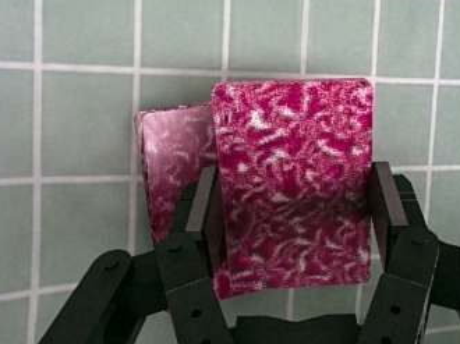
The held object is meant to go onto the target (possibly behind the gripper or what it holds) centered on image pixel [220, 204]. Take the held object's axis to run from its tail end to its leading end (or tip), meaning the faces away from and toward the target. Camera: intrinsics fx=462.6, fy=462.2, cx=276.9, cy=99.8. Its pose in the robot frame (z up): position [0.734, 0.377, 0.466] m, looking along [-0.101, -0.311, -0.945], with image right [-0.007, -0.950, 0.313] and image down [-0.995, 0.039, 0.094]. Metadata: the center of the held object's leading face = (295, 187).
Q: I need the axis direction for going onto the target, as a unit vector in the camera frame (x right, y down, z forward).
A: [-0.31, -0.09, 0.94]
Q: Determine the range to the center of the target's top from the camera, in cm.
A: 21.2 cm
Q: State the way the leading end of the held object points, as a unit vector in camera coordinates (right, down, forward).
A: [0.04, -0.30, 0.95]
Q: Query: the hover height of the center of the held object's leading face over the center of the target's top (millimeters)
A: 30.6 mm
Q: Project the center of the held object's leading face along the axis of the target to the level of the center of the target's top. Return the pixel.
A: (271, 169)
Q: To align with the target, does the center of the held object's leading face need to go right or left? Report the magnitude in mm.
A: left, 24.0 mm
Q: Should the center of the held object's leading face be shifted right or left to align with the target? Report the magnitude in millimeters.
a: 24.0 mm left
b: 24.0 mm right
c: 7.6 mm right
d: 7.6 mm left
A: a
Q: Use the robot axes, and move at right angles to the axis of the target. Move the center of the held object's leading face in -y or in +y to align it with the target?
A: +y
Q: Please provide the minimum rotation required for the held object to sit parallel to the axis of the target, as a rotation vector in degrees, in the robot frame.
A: [20, 12, 0]
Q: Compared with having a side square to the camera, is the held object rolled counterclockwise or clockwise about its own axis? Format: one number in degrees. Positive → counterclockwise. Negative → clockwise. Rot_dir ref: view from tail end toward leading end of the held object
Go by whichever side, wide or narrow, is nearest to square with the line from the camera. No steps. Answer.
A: 3
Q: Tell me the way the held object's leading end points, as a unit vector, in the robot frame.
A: [0.21, -0.34, -0.92]
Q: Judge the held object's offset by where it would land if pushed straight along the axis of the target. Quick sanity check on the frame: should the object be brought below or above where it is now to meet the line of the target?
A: Below
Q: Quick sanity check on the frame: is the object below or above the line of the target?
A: Above
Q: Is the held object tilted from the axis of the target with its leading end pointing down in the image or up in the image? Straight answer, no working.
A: up
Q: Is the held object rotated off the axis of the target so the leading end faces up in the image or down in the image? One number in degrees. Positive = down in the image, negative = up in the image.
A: -12
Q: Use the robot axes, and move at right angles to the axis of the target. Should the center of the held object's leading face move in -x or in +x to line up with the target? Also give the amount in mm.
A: -x, 14.1 mm
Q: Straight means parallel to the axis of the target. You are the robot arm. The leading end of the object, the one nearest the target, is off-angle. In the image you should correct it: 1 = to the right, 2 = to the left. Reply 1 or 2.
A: 2
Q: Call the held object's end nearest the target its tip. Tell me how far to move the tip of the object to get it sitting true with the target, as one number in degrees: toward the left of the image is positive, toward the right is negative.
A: 20°
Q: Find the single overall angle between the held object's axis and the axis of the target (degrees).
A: 24°
